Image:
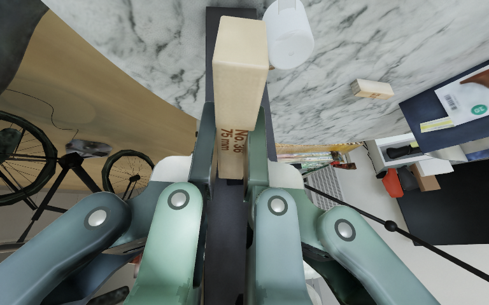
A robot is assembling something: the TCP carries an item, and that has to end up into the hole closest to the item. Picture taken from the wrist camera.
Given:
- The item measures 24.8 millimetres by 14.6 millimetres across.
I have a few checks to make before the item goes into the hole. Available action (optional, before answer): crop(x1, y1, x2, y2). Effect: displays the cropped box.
crop(150, 0, 390, 240)
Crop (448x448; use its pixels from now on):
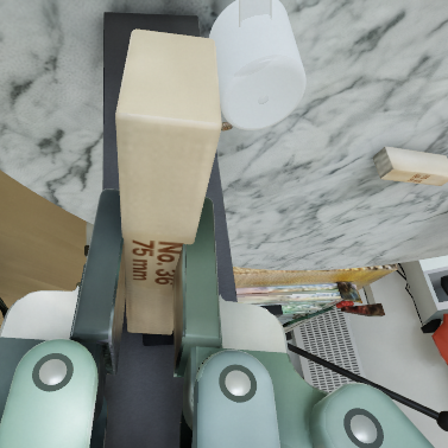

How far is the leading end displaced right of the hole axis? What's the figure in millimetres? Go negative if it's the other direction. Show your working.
Leading end at (152, 300), hole at (166, 305)
Gap along the axis ≈ 6.1 mm
Pushed straight in, it lands at (151, 305)
Its miss has a component of 14.5 px left
Scale that way ≈ 2.79 px/mm
Offset = 14.5 / 2.79 = 5.2 mm
Final answer: -5.2

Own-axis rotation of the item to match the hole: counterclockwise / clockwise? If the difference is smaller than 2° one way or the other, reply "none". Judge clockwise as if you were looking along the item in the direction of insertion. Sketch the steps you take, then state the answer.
Across its leading end, its midline runs from (130, 299) to (173, 302)
Matched to the hole, that would run from (130, 301) to (173, 300)
So it's rolled about 6° clockwise
Final answer: counterclockwise

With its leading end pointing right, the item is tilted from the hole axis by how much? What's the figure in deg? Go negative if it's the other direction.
0

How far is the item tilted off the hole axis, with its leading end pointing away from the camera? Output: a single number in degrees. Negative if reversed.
-10

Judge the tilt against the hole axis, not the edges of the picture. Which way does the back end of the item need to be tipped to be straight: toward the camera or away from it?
The back end needs to be tipped toward the camera.
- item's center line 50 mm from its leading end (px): (161, 191)
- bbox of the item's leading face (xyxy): [127, 268, 174, 335]
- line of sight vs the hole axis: 17°
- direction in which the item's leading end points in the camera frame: [-0.10, 0.51, 0.85]
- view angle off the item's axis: 28°
